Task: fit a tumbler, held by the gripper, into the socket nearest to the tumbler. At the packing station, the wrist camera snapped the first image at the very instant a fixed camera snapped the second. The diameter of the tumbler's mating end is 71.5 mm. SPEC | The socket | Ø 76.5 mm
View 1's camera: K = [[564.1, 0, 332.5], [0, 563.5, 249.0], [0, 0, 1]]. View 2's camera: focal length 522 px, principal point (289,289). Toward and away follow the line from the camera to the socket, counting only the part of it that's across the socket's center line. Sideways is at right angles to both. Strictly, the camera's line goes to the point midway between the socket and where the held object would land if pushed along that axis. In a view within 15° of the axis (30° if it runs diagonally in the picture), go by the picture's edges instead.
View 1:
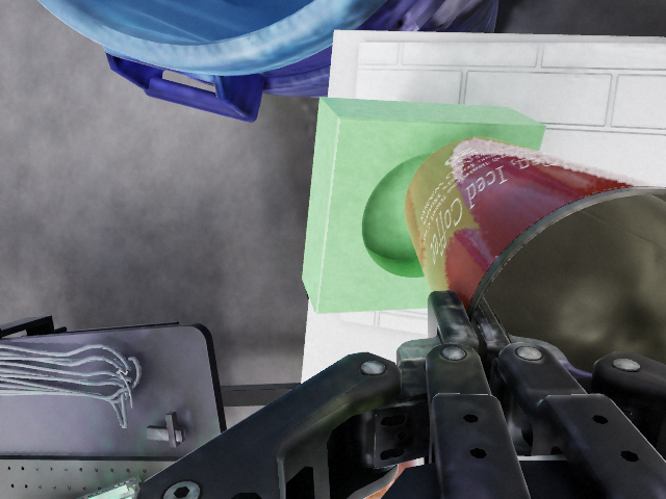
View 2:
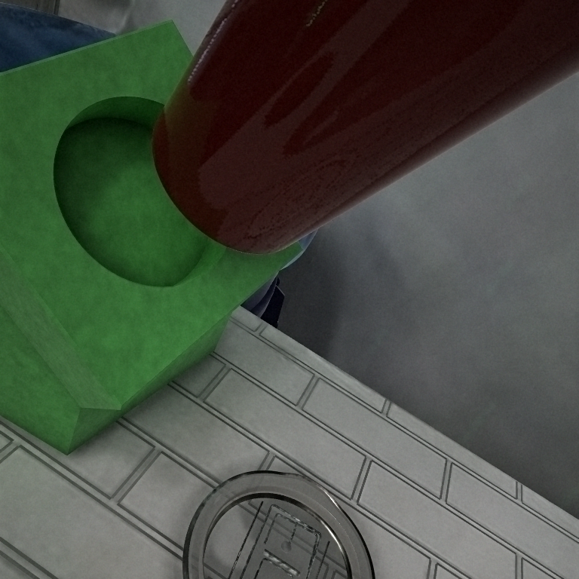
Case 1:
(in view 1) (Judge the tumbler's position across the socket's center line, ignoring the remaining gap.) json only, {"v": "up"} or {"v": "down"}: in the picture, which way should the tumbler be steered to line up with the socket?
{"v": "down"}
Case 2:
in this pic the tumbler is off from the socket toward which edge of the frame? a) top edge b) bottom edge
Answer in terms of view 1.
a
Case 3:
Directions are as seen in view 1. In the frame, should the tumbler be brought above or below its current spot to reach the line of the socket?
Below
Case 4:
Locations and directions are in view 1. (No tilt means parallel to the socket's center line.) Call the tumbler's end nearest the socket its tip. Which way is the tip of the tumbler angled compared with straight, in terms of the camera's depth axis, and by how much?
Away from the camera, 14°
